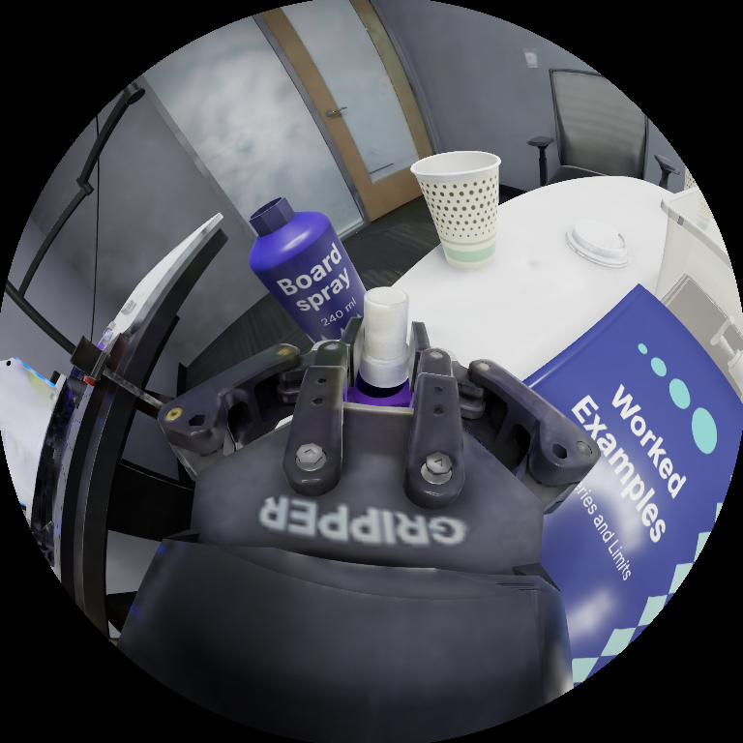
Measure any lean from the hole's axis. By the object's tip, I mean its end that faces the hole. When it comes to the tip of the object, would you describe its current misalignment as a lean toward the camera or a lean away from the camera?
Toward

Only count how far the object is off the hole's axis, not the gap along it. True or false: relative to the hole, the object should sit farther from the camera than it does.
False

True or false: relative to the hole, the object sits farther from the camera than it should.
True

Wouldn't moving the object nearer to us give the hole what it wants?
Yes

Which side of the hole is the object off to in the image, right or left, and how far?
Right, 2.7 mm

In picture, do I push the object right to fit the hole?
No
